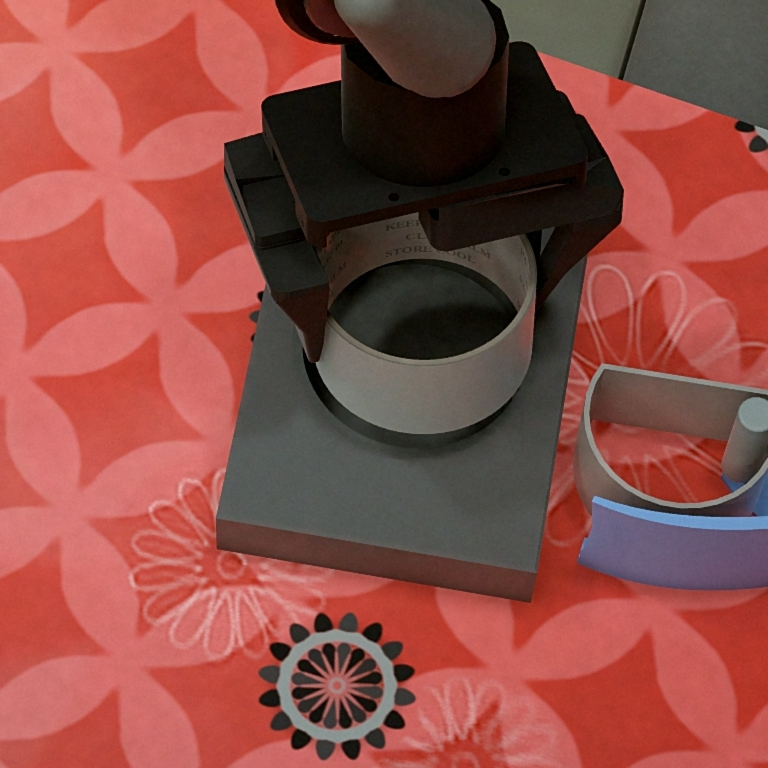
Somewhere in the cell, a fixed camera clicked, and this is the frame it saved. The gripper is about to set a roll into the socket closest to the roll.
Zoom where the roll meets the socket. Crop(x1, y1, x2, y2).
crop(160, 140, 570, 550)
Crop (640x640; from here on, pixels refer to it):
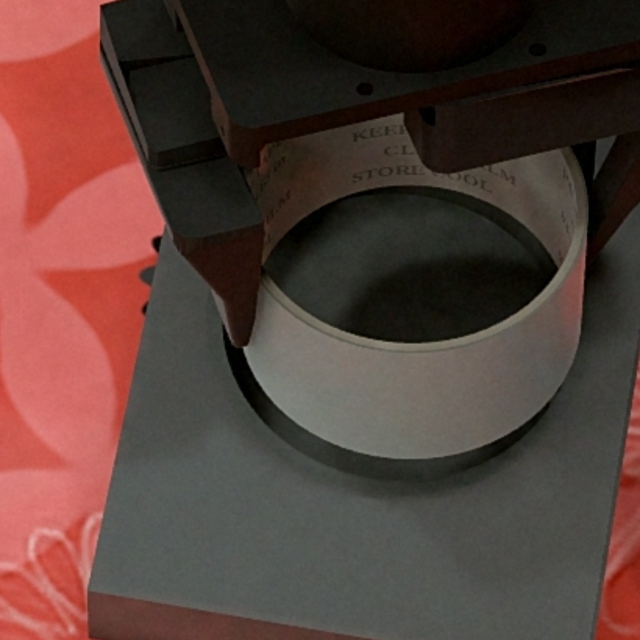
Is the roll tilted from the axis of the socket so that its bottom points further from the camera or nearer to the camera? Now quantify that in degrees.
7.1° nearer
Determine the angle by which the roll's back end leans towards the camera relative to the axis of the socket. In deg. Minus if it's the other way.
-7.1
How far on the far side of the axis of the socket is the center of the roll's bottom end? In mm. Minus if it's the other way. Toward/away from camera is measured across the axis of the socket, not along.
-6
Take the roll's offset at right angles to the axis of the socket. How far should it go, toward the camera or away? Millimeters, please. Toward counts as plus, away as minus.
-6 mm
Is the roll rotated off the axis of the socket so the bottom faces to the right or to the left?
right
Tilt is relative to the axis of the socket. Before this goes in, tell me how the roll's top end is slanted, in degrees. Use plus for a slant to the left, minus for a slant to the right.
+2.9°
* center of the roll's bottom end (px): (409, 314)
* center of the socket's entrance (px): (398, 321)
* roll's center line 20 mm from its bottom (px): (410, 267)
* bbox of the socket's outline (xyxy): [222, 166, 573, 480]
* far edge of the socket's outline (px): (414, 167)
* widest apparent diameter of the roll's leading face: 341 px
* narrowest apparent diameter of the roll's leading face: 281 px
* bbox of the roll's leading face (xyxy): [239, 177, 579, 458]
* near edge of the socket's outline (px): (381, 480)
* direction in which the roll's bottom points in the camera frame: [0.00, 0.55, 0.83]
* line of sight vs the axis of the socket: 27.0°
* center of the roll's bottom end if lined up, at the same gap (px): (401, 291)
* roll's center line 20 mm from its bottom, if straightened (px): (414, 276)
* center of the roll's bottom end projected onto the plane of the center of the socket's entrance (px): (406, 343)
